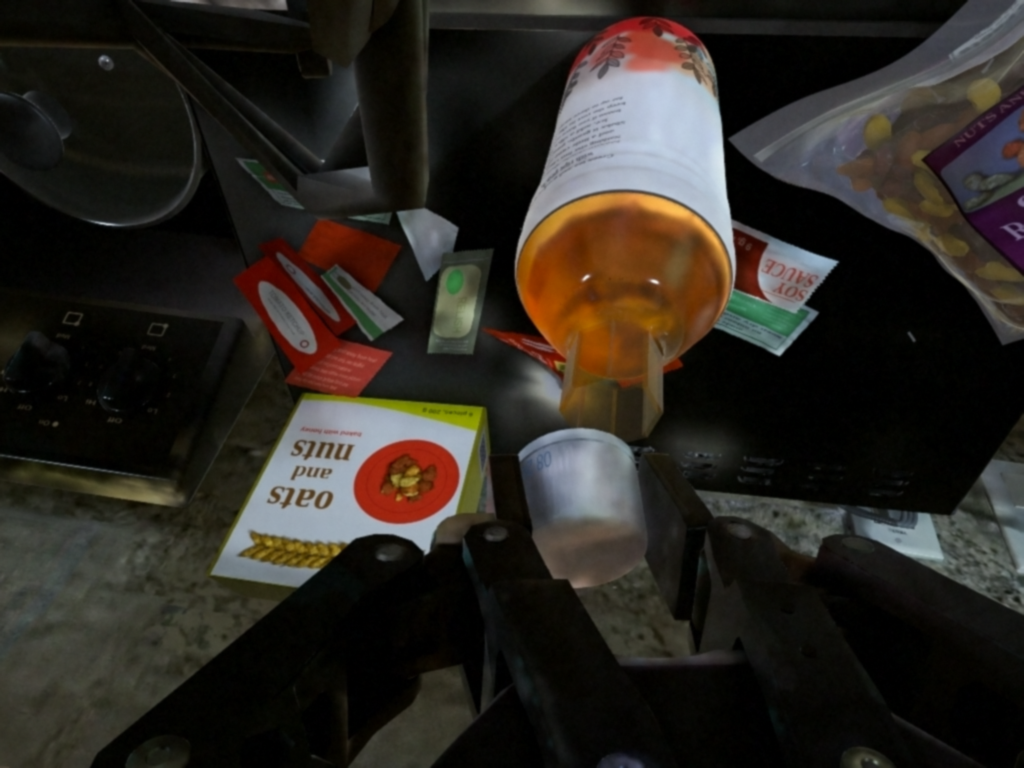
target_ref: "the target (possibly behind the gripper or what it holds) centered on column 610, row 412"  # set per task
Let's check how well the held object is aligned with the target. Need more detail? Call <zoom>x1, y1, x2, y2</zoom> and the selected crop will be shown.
<zoom>450, 300, 710, 560</zoom>
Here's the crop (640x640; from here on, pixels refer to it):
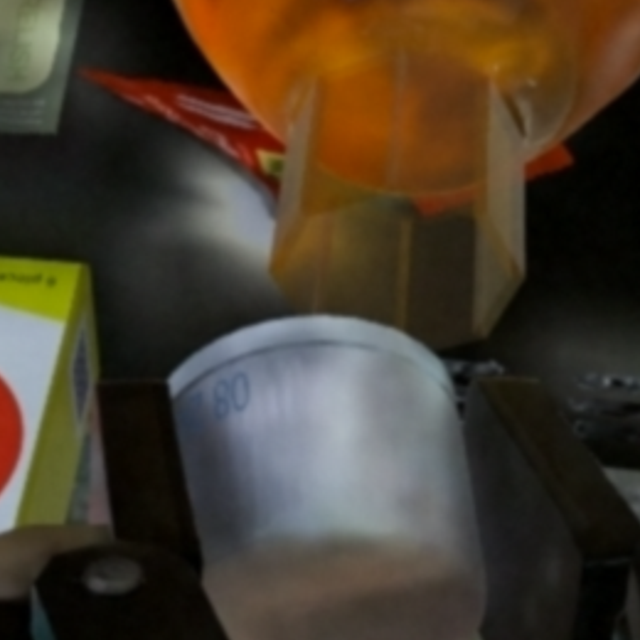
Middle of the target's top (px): (394, 276)
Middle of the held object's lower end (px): (303, 420)
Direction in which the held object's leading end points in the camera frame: [-0.03, -0.68, 0.74]
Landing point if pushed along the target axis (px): (312, 331)
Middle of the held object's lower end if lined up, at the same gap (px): (389, 366)
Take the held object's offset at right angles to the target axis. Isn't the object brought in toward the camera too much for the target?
No
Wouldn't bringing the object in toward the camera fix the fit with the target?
Yes
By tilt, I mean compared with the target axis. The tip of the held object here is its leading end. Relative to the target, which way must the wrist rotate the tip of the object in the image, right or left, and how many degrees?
Right, 10 degrees
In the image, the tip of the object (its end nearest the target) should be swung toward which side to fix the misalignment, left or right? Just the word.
right
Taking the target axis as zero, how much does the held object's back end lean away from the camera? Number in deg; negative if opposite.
-1
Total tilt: 10°
